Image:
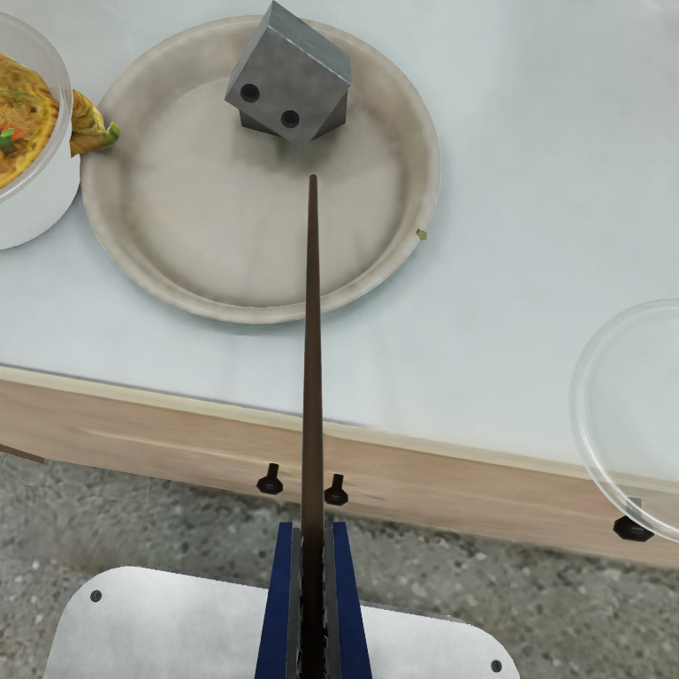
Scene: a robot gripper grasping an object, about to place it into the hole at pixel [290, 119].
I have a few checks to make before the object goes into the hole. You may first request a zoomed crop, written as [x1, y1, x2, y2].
[210, 90, 380, 260]
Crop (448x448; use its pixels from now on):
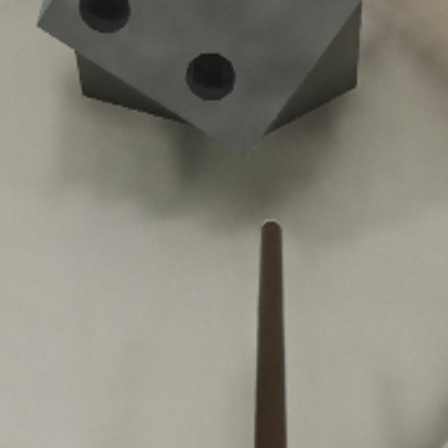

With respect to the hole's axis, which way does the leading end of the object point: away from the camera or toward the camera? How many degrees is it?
toward, 7 degrees

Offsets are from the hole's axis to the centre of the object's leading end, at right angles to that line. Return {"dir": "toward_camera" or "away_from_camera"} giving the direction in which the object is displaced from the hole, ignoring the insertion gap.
{"dir": "away_from_camera"}

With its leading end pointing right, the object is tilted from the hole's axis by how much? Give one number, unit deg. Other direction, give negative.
-1

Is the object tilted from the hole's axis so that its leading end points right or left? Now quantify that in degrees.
left, 1 degree
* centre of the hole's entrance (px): x=210, y=77
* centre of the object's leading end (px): x=271, y=225
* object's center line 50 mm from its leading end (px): x=270, y=420
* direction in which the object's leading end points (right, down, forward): [-0.02, -0.79, 0.61]
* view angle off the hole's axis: 26 degrees
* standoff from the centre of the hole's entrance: 0.035 m
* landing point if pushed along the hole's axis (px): x=274, y=129
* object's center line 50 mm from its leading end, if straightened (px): x=266, y=392
